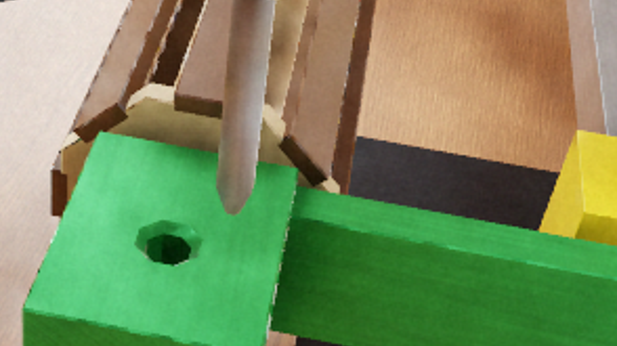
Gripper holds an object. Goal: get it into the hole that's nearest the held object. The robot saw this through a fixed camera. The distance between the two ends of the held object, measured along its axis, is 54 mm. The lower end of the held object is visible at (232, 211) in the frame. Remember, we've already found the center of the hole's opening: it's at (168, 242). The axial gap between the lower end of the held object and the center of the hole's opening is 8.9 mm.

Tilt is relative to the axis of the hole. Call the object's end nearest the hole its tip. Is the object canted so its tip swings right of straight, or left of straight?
Right
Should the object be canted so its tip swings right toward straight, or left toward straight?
Left
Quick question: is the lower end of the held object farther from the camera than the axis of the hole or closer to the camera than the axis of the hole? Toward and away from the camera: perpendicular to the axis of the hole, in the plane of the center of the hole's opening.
closer
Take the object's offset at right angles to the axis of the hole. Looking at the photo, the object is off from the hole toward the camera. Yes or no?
Yes
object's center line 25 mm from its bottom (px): (251, 24)
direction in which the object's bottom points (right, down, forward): [-0.06, 0.75, 0.65]
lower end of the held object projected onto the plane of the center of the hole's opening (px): (224, 268)
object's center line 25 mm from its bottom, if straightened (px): (258, 26)
